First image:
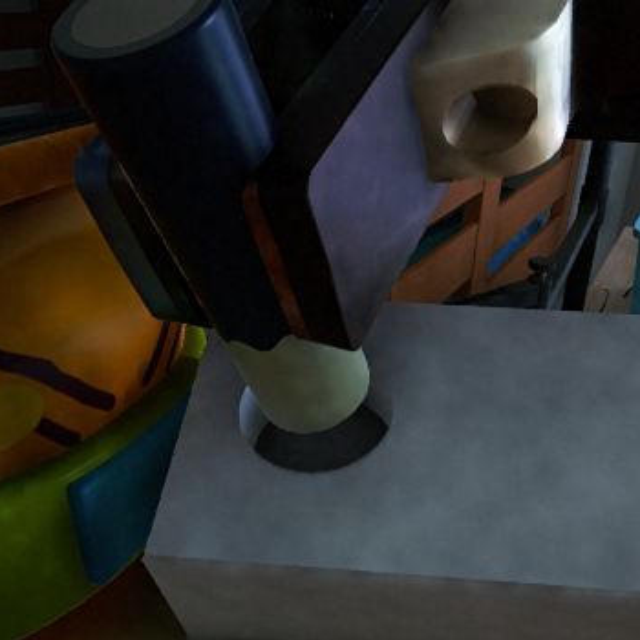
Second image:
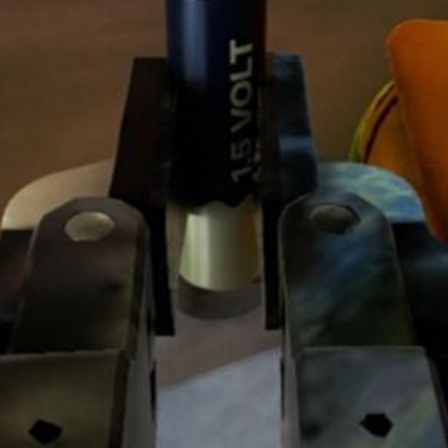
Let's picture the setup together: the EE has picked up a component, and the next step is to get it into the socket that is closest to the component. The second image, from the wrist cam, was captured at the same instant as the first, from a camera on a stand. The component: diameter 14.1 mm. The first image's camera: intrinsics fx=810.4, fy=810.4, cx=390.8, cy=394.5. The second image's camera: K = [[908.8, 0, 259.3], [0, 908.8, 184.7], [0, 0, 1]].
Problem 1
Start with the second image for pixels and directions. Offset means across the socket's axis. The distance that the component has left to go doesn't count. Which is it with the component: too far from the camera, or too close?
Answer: Too close to the camera, 0.6 mm.
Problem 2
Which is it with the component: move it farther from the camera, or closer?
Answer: Move it farther from the camera, 0.6 mm.
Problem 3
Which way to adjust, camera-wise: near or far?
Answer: Far.
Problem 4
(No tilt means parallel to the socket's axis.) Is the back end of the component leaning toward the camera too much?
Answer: No
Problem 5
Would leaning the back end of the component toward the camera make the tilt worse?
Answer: No
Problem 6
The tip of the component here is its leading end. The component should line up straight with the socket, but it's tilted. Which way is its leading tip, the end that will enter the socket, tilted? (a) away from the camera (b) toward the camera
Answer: b
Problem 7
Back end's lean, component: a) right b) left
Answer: a
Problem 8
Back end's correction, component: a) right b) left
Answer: b
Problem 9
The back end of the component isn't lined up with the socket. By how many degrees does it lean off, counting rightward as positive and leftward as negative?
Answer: +10°
